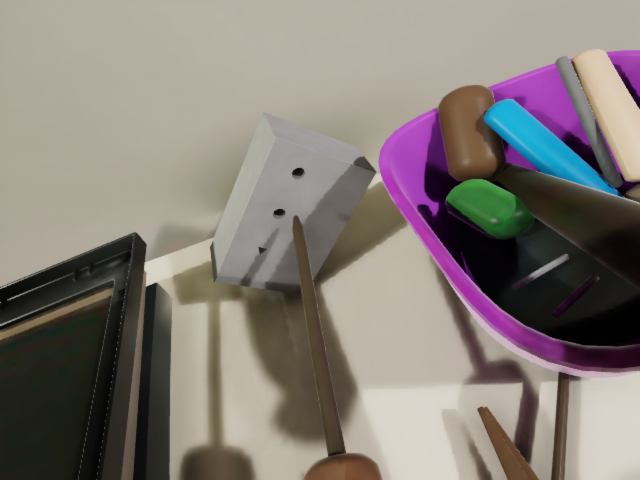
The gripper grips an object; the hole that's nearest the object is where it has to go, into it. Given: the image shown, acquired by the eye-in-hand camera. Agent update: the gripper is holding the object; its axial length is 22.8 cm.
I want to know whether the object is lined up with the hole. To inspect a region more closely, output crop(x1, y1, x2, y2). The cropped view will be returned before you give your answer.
crop(260, 170, 360, 270)
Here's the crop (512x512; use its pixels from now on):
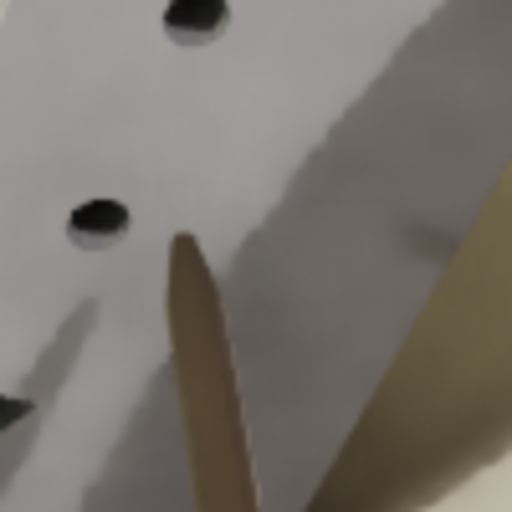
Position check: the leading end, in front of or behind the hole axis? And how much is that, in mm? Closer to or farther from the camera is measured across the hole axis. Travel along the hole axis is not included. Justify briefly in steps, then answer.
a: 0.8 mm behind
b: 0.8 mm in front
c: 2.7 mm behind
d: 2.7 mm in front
Leading end at (183, 241), hole at (98, 225)
Gap along the axis ≈ 10.8 mm
Pushed straight in, it lands at (157, 179)
Its miss has a component of 22.3 px toward the viewer
Scale that way ≈ 8.37 px/mm
Offset = 22.3 / 8.37 = 2.7 mm
Final answer: d
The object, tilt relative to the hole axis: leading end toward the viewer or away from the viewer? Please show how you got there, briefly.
If it were straight, the object would be seen about 37° from end-on
It's seen about 42° from end-on
Its rear end leans 42 - 37 = 5° away from the viewer, so its leading end points toward the viewer
Final answer: Toward
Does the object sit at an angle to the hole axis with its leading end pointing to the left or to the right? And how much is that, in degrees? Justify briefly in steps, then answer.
Leading end at (183, 241)
20 mm back along its center line: (209, 395)
If it were straight, that would be at (237, 372)
The difference has a component of 33.9 px to the left
At about 11.64 px/mm, that's 33.9 / 11.64 = 2.9 mm
Its rear end leans asin(2.9 / 20) = 8° that way, so its leading end points to the right
Final answer: Right, 8°
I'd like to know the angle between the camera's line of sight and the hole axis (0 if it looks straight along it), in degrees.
36°
